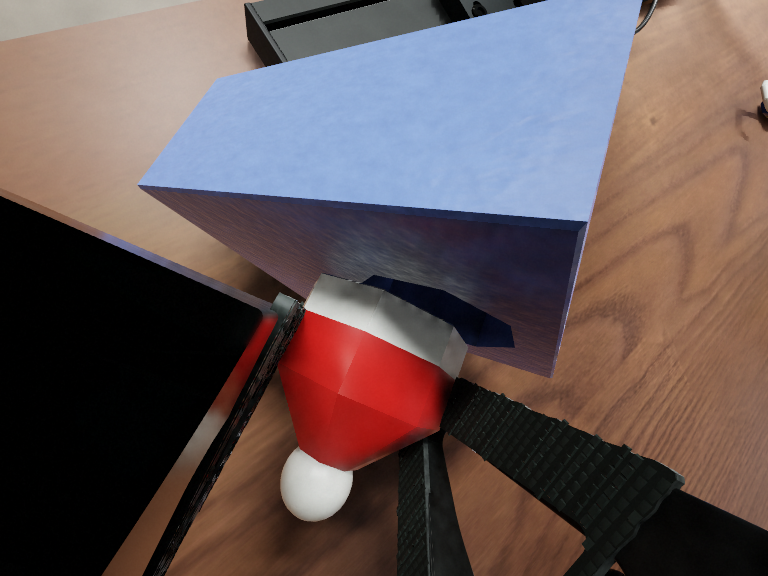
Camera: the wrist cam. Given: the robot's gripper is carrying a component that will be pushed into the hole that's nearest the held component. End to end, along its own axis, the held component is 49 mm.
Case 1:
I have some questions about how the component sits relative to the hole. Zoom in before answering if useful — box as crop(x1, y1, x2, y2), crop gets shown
crop(160, 106, 630, 576)
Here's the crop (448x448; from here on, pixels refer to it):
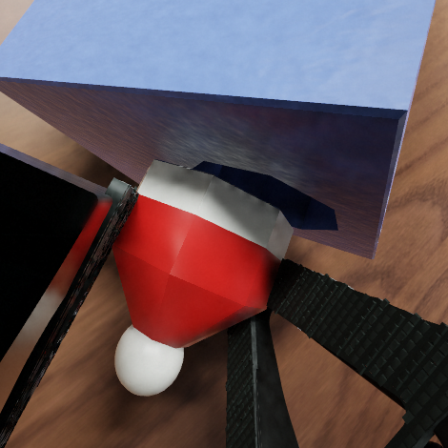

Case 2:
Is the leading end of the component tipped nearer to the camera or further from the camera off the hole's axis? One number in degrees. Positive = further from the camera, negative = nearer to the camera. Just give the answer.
-1

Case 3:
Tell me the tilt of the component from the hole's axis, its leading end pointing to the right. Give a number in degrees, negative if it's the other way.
1

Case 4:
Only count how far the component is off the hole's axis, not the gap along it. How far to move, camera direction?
2.6 mm away from the camera.

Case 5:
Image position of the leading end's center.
(217,197)

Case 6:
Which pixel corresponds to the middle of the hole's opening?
(259,200)

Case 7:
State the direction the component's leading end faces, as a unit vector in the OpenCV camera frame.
[0.39, -0.88, 0.26]

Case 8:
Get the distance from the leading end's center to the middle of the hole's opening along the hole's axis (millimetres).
4.4 mm

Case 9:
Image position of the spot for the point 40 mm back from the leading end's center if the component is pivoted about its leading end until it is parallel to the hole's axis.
(153,351)

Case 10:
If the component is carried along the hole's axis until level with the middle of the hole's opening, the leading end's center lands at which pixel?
(223,183)
